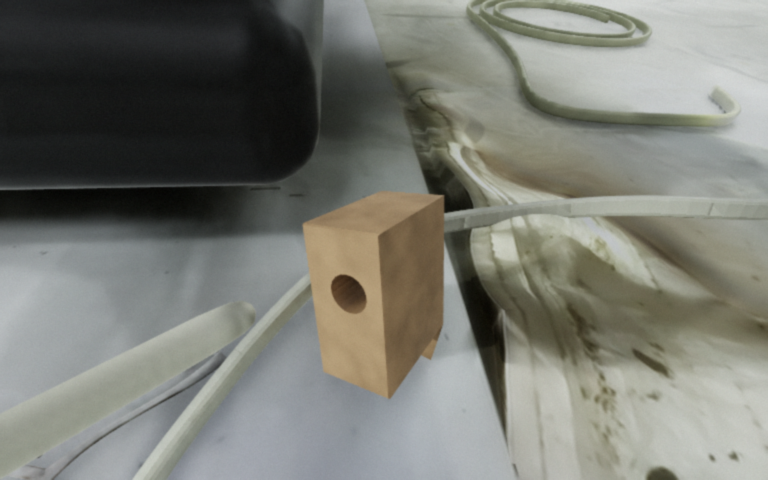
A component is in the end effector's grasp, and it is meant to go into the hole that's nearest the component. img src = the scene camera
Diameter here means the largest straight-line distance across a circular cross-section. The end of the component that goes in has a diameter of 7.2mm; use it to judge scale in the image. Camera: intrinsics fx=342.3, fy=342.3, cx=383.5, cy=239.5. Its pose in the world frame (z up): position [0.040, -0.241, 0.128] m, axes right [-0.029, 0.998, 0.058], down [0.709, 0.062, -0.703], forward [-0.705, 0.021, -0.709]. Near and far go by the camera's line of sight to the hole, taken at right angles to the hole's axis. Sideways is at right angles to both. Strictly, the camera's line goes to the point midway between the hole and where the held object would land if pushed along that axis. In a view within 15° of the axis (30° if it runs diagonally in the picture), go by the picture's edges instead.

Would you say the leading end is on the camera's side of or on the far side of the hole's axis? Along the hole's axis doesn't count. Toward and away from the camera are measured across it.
far side

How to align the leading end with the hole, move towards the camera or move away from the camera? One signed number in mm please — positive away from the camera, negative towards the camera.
-2.3

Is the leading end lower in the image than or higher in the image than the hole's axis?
higher

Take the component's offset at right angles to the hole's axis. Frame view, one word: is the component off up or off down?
up

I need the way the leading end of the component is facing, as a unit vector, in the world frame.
[-0.76, 0.61, -0.23]

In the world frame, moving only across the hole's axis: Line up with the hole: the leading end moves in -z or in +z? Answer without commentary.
-z

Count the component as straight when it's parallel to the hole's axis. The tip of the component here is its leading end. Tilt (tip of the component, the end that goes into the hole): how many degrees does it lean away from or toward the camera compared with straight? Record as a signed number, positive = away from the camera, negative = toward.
-8°

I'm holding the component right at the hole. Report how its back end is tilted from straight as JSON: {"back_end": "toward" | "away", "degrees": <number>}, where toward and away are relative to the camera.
{"back_end": "away", "degrees": 8}
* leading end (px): (251, 309)
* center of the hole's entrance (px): (348, 294)
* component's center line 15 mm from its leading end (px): (169, 354)
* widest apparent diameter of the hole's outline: 43 px
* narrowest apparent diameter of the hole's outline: 30 px
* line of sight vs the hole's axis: 47°
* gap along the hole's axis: 21.2 mm
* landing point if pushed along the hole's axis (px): (322, 267)
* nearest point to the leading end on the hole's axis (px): (282, 344)
